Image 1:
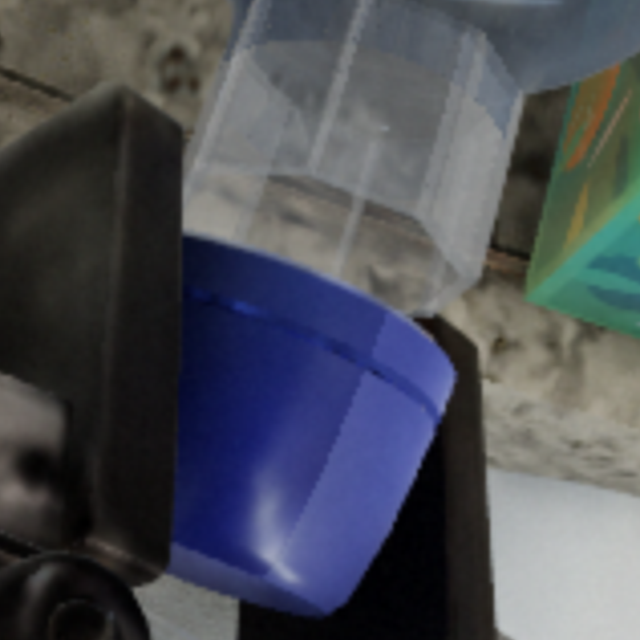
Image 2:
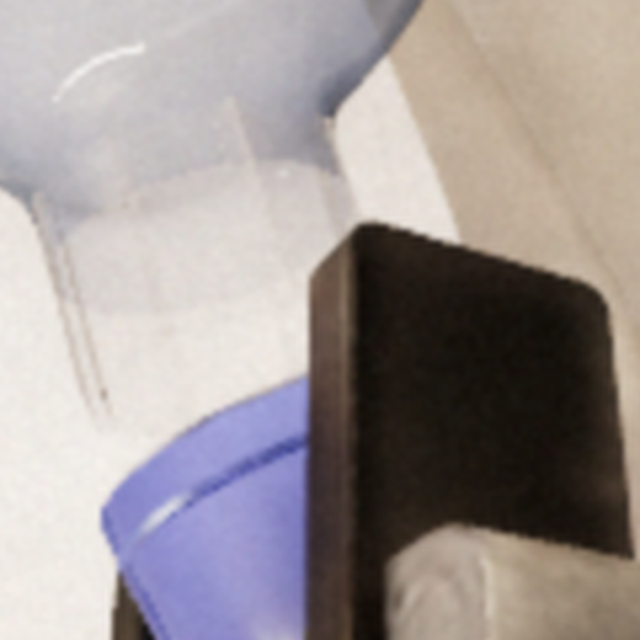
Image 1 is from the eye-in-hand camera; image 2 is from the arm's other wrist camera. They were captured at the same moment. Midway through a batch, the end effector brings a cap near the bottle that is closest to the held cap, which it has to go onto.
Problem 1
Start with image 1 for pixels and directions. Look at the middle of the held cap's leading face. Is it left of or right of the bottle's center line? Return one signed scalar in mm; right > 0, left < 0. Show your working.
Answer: Leading end at (268, 307), bottle at (319, 245)
Gap along the axis ≈ 5.8 mm
Pushed straight on, it lands at (289, 244)
Its miss has a component of 28.5 px left
Scale that way ≈ 12.43 px/mm
Offset = 28.5 / 12.43 = 2.3 mm
So: -2.3

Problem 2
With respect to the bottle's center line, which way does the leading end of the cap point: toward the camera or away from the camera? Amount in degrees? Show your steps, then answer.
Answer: Leading end at (268, 307)
20 mm back along its center line: (176, 541)
If it were straight, that would be at (186, 540)
The difference has a component of 6.6 px away from the camera
At about 2.91 px/mm, that's 6.6 / 2.91 = 2.3 mm
Its rear end leans asin(2.3 / 20) = 7° that way, so its leading end points toward the camera
So: toward, 7°

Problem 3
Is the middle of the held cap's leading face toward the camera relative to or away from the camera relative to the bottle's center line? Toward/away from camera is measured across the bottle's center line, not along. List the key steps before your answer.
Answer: Image 1: leading end at (268, 307), bottle at (319, 245)
Image 2: leading end at (287, 442), bottle at (241, 373)
Let g be the gap along the axis, d the offset away from image 1's camera, and s the offset to the right in image 1
s ≈ -2.3 mm
In image 1 it looks 5.9 mm out along the axis: 0.91 g + 0.41 d = 5.9
In image 2 it looks 1.9 mm across the axis (right is positive): 0.99 d - 0.16 s = 1.9
Solving: g = 5.8 mm, d = 1.5 mm
So: away

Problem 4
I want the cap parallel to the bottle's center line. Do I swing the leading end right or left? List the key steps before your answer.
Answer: Leading end at (268, 307)
20 mm back along its center line: (176, 541)
If it were straight, that would be at (186, 540)
The difference has a component of 10.0 px left
At about 13.39 px/mm, that's 10.0 / 13.39 = 0.7 mm
Its rear end leans asin(0.7 / 20) = 2° that way, so its leading end points right
So: left
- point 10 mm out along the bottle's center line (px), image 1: (282, 357)
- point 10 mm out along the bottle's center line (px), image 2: (277, 490)
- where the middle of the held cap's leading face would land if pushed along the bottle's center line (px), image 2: (267, 375)
